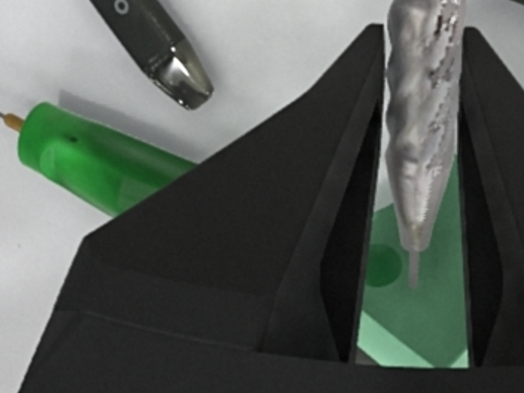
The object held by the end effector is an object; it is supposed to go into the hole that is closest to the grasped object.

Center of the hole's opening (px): (377, 265)
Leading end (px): (413, 285)
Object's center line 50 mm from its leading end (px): (419, 140)
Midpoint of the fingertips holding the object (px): (422, 49)
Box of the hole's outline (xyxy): [352, 243, 402, 287]
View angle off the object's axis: 35.7 deg
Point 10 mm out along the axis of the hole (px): (375, 250)
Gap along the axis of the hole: 1 mm
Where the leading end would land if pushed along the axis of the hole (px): (413, 287)
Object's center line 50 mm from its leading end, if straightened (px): (413, 194)
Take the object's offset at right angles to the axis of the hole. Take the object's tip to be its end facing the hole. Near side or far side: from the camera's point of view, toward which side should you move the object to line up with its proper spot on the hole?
Far side
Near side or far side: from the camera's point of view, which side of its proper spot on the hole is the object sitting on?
Near side
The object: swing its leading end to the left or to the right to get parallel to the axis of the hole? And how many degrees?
Right, 2.3 deg
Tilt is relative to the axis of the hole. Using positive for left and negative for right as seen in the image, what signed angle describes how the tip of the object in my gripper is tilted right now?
2.3°
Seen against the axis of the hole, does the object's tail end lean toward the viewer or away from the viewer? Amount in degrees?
Away, 15.4 deg
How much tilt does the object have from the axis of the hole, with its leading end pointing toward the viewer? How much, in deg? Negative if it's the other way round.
+15.4
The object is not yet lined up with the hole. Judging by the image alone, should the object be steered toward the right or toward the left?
Toward the left
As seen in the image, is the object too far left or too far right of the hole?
Too far right
